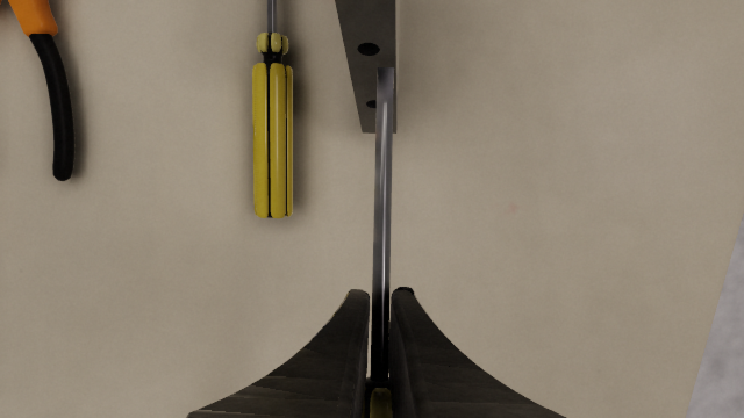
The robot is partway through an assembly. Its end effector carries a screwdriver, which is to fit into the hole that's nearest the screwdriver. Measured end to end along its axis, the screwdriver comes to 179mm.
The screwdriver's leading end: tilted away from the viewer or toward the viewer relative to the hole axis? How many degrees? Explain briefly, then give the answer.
If it were straight, the screwdriver would be seen about 59° from end-on
It's seen about 66° from end-on
Its tail end leans 66 - 59 = 7° away from the viewer, so its leading end points toward the viewer
So: toward, 7°

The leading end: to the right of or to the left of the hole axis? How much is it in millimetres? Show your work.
Leading end at [385, 68], hole at [368, 49]
Gap along the axis ≈ 4.9 mm
Pushed straight in, it lands at [386, 53]
Its miss has a component of 17.5 px to the right
Scale that way ≈ 3.33 px/mm
Offset = 17.5 / 3.33 = 5.3 mm
So: right, 5.3 mm

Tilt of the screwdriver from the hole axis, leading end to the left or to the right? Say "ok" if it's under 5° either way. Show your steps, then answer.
Leading end at [385, 68]
50 mm back along its center line: [382, 235]
If it were straight, that would be at [380, 232]
The difference has a component of 2.8 px to the right
At about 3.56 px/mm, that's 2.8 / 3.56 = 0.8 mm
Its tail end leans asin(0.8 / 50) = 1° that way, so its leading end points to the left
So: ok

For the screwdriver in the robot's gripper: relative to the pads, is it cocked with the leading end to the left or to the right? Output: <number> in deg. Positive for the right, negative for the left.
0

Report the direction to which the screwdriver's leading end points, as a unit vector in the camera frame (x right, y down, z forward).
[0.02, -0.99, 0.10]

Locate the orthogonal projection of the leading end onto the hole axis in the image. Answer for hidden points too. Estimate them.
[367, 64]

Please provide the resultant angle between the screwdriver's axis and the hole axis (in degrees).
7°
